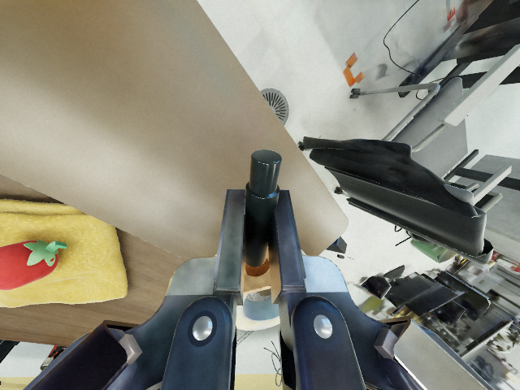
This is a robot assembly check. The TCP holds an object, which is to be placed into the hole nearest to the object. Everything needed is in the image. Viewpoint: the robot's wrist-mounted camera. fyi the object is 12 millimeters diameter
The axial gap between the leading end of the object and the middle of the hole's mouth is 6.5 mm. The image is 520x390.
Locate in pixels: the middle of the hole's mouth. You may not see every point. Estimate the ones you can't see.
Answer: [255, 258]

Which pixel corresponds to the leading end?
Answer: [254, 256]

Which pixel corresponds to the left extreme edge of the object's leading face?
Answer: [243, 255]

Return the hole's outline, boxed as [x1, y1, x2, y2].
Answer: [239, 242, 271, 276]

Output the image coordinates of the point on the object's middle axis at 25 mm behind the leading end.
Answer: [258, 224]

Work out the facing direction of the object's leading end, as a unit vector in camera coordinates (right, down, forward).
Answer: [-0.09, 0.78, 0.63]

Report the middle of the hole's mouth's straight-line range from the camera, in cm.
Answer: 9.7 cm

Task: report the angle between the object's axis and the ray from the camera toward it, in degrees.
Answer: 31

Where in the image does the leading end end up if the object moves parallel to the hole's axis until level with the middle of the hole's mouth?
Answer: [255, 258]

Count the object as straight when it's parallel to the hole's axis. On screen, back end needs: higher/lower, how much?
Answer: Lower, 20°

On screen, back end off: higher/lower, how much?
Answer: Higher, 20°

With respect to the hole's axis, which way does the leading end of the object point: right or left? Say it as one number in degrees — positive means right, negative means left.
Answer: -6

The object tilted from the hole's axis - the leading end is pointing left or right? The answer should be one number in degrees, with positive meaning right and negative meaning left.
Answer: -6
